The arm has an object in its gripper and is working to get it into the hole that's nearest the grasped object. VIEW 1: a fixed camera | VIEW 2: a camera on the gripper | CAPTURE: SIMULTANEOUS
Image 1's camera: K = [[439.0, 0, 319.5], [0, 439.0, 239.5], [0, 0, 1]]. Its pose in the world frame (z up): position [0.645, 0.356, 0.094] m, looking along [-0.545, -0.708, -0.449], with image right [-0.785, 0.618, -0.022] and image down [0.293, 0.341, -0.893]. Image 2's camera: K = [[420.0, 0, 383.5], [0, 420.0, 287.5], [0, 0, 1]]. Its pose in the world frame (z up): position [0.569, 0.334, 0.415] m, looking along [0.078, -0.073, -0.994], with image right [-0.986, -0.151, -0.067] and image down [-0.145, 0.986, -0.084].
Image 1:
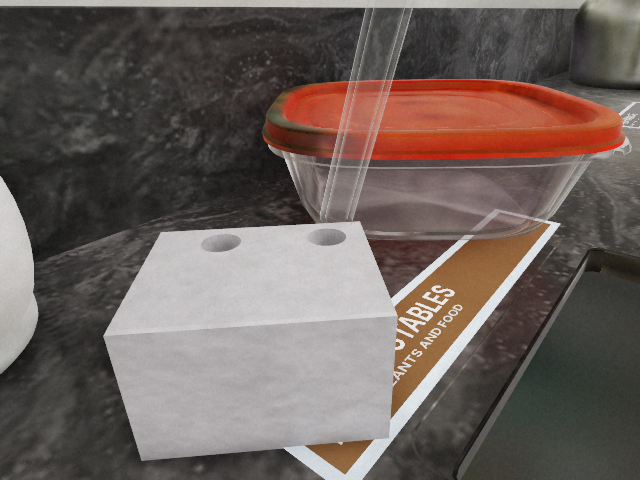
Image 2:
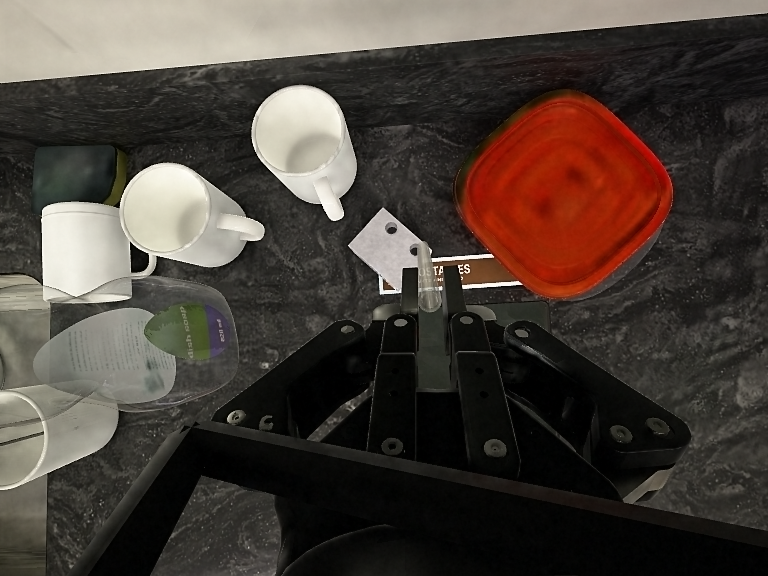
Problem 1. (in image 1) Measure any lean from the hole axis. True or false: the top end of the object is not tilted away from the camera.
True
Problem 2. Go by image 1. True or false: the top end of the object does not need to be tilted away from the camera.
False
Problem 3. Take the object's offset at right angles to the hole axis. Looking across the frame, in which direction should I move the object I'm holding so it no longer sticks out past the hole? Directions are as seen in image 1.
To the left.
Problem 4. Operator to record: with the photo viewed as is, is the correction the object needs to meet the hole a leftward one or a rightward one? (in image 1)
Leftward
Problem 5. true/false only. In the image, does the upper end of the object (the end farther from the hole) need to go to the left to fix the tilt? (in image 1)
true
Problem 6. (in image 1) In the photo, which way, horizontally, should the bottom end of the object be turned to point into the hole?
Right
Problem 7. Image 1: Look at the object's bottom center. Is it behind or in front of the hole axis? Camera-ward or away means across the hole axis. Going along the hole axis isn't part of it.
behind
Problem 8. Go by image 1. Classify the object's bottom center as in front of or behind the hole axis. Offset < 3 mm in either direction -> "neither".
behind
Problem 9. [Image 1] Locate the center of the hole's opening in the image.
[326, 236]
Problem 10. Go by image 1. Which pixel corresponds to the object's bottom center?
[335, 218]
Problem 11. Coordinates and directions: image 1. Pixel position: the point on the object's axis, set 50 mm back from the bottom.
[380, 41]
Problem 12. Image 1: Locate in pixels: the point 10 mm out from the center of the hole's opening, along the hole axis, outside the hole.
[326, 204]
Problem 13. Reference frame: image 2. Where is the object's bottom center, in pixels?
[422, 246]
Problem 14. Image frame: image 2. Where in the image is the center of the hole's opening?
[415, 249]
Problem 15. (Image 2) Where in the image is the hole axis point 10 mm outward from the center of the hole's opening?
[415, 247]
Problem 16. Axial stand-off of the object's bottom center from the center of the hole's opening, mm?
3 mm
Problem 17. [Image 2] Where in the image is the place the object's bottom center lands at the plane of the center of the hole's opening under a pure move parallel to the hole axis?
[422, 247]
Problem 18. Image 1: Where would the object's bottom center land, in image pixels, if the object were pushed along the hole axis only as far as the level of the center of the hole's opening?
[336, 227]
